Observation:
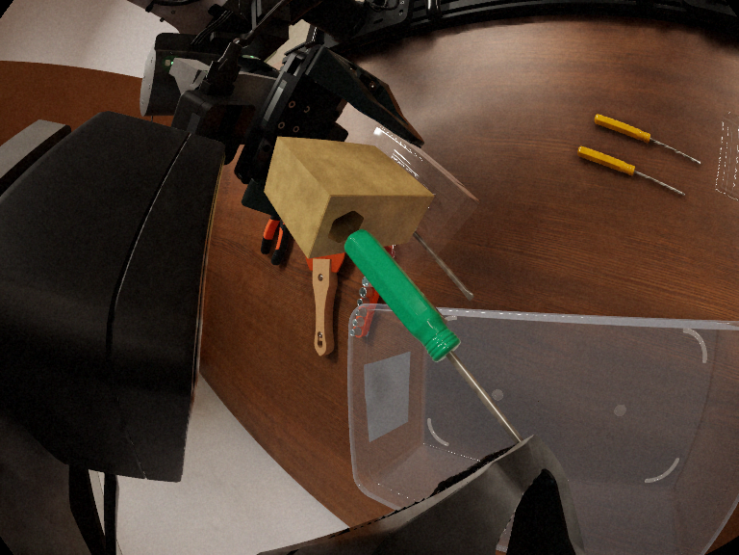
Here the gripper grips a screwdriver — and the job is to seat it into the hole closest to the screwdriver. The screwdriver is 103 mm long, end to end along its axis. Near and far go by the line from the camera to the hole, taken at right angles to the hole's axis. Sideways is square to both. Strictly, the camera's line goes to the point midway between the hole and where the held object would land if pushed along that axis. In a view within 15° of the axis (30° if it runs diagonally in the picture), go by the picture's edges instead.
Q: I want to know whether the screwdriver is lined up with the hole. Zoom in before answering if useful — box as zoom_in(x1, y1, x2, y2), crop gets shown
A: zoom_in(270, 150, 460, 340)
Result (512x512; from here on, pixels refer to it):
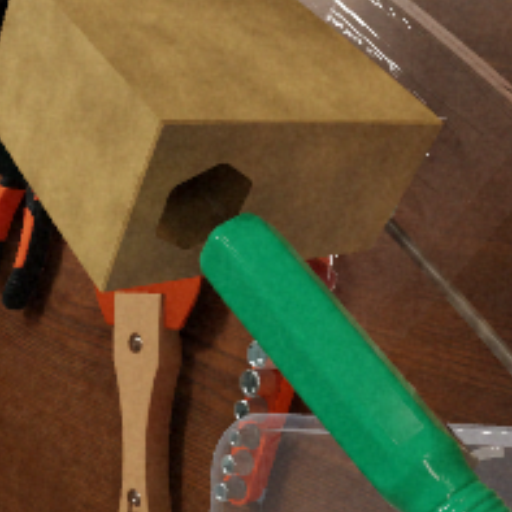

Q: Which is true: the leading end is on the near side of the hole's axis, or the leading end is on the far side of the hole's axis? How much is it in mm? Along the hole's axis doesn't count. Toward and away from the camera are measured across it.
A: Near side, 1.8 mm

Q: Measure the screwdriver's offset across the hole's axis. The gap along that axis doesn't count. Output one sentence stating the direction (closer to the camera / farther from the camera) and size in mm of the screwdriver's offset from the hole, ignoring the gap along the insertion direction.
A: The screwdriver is 1.8 mm closer to the camera.

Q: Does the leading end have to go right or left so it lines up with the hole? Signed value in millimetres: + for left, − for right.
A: -0.1
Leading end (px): (228, 236)
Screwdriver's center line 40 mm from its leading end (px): (415, 463)
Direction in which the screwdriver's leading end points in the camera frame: [-0.56, -0.71, 0.44]
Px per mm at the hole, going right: 7.1
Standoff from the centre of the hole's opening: 7.6 mm
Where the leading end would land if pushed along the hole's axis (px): (199, 202)
